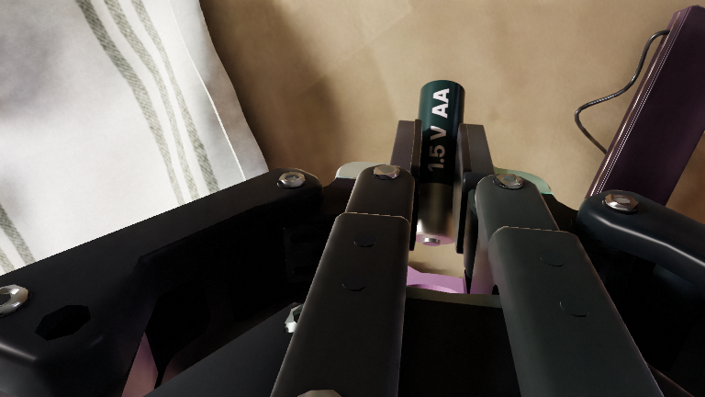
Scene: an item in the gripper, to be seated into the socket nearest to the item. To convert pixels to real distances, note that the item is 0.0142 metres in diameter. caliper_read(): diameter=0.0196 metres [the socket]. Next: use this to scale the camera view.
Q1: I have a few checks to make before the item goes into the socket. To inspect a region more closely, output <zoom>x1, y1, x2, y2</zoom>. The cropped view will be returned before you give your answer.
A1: <zoom>240, 57, 580, 397</zoom>
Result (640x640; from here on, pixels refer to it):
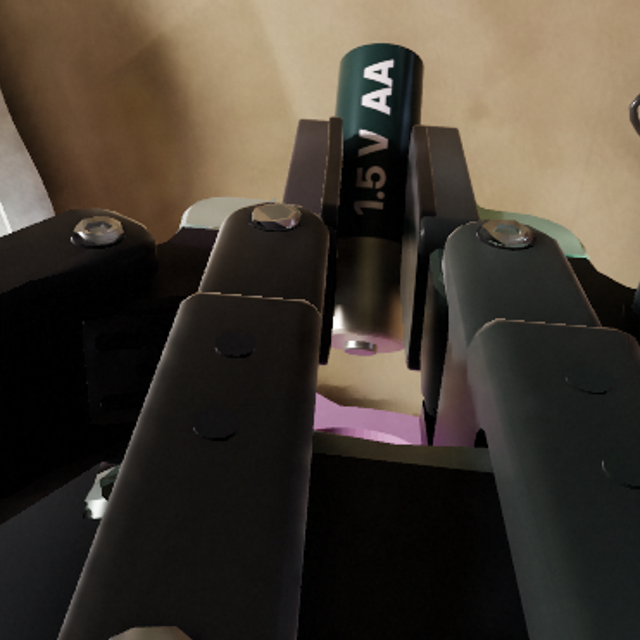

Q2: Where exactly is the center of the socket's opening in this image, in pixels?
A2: (356, 446)

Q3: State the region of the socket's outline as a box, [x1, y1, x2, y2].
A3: [295, 427, 418, 468]

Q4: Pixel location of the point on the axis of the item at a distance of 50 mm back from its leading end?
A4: (381, 63)

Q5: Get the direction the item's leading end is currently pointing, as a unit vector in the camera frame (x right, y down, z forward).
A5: [-0.12, 0.95, -0.28]

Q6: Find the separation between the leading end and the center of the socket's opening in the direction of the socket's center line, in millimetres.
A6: 16.5 mm

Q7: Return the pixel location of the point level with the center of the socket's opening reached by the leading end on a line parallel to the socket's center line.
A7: (352, 456)

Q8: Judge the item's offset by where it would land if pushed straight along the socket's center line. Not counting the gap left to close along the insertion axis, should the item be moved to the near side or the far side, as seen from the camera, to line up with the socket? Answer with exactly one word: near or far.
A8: far

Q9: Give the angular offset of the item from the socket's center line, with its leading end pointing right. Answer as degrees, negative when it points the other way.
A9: -0.5

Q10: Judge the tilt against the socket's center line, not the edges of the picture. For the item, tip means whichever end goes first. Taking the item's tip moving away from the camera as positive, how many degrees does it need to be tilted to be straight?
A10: 23.3°
